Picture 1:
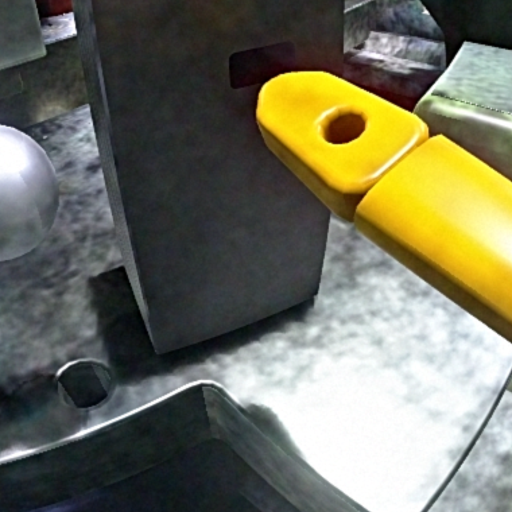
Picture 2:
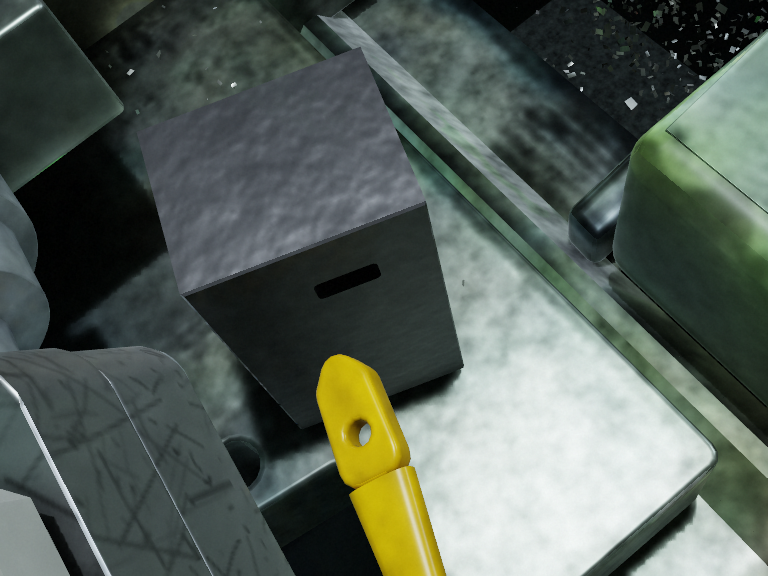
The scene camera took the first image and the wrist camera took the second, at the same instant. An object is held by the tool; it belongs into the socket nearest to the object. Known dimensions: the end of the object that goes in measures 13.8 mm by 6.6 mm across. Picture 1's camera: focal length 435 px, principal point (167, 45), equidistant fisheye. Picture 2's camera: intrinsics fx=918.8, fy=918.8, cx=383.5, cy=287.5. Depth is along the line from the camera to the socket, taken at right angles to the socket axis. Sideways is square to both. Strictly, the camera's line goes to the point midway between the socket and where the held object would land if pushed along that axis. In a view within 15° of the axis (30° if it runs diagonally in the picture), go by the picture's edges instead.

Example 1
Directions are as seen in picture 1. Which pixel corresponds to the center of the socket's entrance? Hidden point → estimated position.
(263, 64)
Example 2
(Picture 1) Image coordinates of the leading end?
(274, 94)
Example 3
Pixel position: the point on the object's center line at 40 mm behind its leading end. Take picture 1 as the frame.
(494, 249)
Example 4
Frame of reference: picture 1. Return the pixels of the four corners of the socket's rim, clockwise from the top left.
(228, 54), (294, 39), (294, 74), (230, 90)
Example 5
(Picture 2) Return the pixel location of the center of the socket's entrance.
(347, 281)
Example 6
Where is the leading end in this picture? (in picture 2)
(337, 358)
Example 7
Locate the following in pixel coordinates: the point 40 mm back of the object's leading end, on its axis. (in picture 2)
(404, 545)
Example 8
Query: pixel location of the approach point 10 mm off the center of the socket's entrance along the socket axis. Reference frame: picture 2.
(362, 321)
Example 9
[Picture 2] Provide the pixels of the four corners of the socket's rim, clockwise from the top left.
(312, 286), (376, 262), (382, 276), (320, 300)
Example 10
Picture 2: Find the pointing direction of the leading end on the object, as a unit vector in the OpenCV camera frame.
[-0.34, -0.84, 0.42]
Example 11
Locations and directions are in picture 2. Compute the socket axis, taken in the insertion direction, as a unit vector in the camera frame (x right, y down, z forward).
[-0.32, -0.84, 0.43]
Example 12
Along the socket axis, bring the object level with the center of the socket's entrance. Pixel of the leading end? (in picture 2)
(313, 289)
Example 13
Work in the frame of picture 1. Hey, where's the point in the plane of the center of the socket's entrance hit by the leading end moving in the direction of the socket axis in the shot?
(228, 61)
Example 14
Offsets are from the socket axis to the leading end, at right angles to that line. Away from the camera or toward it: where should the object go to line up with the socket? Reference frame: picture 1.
Away from it
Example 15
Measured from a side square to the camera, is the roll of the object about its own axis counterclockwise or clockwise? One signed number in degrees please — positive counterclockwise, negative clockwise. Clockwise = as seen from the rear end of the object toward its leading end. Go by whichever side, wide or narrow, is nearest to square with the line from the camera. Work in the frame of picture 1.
-29
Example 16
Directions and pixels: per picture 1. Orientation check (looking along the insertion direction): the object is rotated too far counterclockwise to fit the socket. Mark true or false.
True
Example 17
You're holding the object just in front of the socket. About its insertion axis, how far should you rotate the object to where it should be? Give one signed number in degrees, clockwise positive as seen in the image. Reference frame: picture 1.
+19°
